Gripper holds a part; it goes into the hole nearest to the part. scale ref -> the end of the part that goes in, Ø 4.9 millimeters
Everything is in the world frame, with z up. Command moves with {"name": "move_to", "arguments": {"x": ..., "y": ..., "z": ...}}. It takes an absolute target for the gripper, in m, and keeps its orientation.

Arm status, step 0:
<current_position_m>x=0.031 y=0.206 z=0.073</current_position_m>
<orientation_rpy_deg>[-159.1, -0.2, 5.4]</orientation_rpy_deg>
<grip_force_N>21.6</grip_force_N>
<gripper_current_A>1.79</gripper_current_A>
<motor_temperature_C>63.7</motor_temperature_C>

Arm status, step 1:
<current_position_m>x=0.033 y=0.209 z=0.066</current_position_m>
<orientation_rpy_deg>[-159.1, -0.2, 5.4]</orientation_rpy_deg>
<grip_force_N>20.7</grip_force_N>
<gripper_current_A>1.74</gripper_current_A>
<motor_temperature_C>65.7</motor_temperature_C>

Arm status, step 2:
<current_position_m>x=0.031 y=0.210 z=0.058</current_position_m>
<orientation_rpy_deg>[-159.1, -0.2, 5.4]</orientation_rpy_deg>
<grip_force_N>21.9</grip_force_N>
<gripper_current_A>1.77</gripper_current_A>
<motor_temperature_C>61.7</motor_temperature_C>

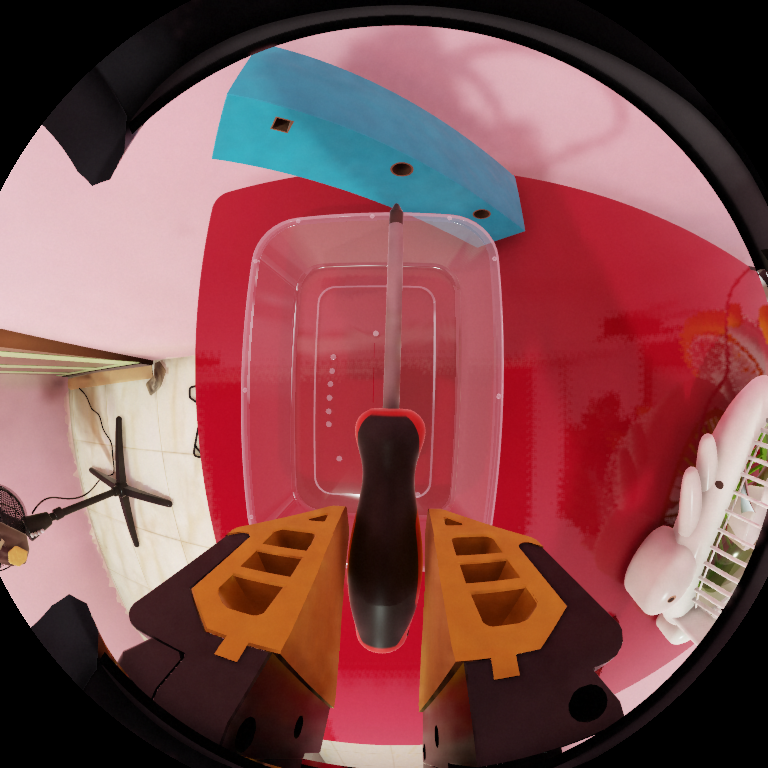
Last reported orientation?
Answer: [-159.1, -0.2, 5.4]

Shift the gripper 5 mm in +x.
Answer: {"name": "move_to", "arguments": {"x": 0.036, "y": 0.210, "z": 0.058}}
